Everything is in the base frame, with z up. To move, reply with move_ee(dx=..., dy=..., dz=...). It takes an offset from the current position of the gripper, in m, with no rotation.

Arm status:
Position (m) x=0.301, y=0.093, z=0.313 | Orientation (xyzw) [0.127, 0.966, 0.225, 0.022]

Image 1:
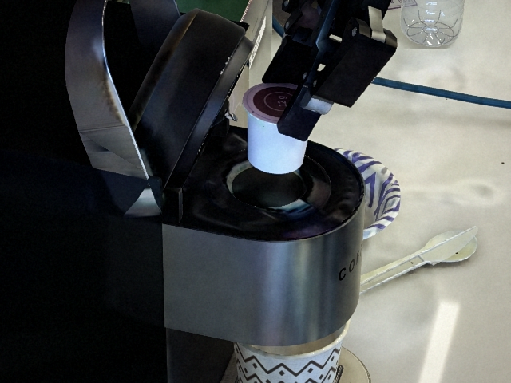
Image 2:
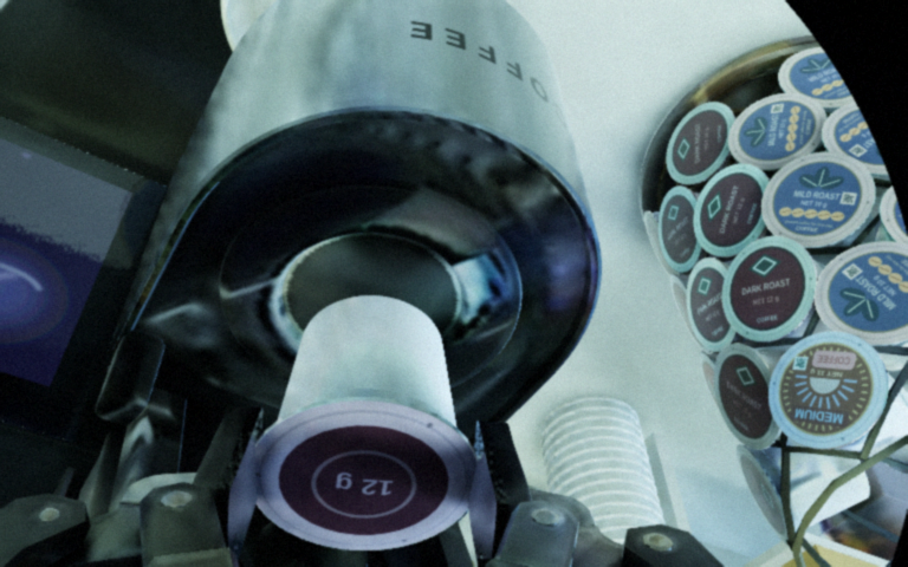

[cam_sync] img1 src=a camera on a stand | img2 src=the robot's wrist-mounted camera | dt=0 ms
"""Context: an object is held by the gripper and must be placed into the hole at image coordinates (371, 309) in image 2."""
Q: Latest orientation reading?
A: [0.127, 0.966, 0.225, 0.022]

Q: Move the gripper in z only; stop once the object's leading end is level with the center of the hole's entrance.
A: move_ee(dx=0.000, dy=0.000, dz=-0.019)
